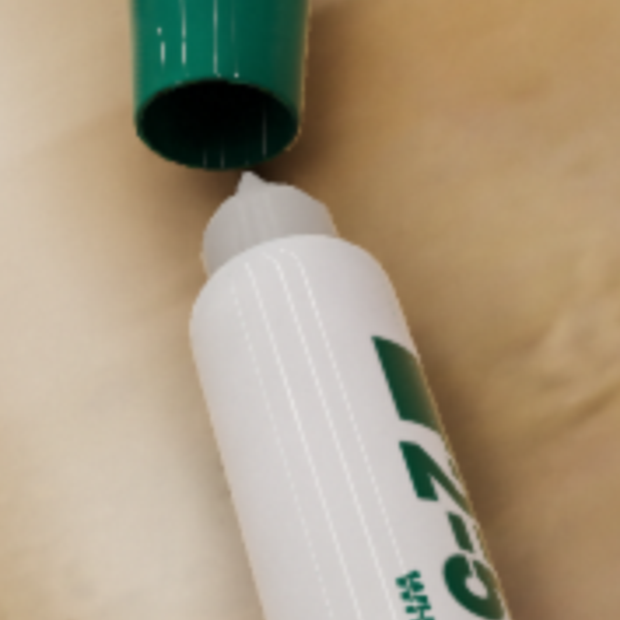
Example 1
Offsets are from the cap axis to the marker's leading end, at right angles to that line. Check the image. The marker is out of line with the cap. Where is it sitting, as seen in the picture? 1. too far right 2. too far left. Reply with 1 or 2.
1
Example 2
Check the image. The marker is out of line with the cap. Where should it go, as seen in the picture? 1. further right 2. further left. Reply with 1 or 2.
2
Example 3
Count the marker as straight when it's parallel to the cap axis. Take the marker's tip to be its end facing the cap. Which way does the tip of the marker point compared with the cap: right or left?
Left
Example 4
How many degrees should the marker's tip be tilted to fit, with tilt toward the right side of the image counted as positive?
13°
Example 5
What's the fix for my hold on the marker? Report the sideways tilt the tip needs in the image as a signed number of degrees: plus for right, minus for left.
13°
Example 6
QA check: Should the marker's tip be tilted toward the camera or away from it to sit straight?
The tip should be tilted 12° toward the camera.
